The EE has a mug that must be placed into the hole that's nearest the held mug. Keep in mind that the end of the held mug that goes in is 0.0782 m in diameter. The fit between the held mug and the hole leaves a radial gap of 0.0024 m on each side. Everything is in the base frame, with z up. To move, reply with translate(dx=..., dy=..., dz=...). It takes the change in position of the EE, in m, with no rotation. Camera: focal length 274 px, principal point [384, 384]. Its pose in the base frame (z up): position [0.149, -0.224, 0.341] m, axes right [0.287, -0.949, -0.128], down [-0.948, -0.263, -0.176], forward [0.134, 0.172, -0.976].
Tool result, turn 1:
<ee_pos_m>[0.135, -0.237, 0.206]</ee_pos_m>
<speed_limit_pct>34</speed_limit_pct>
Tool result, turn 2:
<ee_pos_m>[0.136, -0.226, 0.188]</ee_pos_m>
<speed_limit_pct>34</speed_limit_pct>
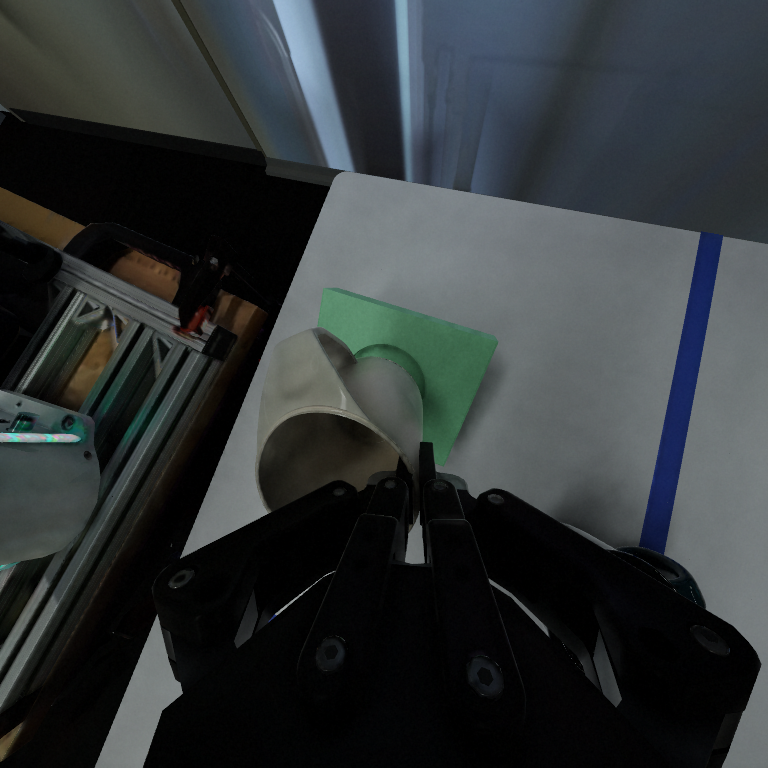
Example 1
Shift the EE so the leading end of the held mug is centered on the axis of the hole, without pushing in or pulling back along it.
translate(dx=-0.006, dy=0.005, dz=-0.003)
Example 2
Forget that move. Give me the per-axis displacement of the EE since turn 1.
[0.001, 0.011, -0.018]
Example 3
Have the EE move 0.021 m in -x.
translate(dx=-0.021, dy=0.000, dz=0.000)
